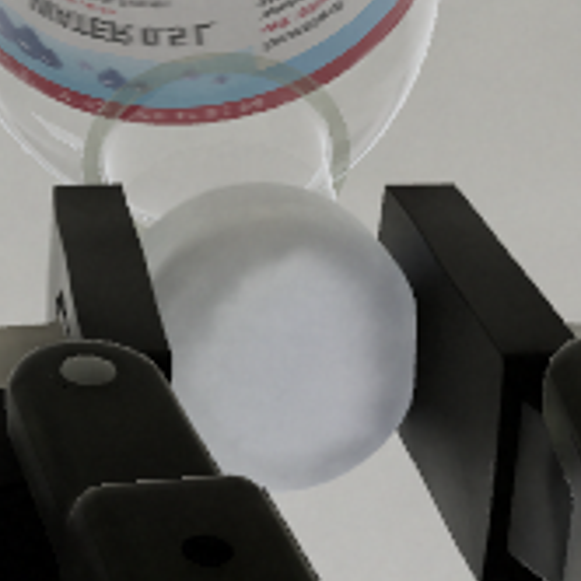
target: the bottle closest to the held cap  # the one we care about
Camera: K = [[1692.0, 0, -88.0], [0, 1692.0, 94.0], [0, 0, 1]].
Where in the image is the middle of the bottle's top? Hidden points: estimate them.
(224, 227)
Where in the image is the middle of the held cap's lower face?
(253, 320)
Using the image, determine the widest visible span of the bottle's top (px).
228
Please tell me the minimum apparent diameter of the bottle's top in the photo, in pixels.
166
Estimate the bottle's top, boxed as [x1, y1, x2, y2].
[111, 141, 339, 308]
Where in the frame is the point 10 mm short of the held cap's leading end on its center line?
(273, 352)
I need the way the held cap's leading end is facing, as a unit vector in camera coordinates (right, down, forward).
[0.01, -0.17, 0.99]
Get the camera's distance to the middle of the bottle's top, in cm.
17.2 cm
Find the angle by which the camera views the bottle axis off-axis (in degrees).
42.5
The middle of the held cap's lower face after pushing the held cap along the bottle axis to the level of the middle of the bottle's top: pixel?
(245, 267)
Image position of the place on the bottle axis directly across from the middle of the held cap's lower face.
(231, 279)
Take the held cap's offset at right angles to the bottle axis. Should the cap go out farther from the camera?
No
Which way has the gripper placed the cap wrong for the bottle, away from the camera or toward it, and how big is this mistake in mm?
Away from the camera, 5.8 mm.
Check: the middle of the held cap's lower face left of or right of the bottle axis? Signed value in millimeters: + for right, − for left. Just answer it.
1.6
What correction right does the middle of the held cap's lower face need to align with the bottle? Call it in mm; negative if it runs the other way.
-1.6
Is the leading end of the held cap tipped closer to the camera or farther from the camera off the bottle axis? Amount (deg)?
27.1° farther
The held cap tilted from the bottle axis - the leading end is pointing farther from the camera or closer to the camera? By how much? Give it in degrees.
27.1° farther
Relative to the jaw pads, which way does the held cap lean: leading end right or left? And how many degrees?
0.6° right
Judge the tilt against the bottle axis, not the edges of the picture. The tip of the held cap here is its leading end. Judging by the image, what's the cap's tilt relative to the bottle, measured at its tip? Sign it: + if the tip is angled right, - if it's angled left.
-7.6°
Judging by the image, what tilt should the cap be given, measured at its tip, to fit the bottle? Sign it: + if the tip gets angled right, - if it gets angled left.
7.6°
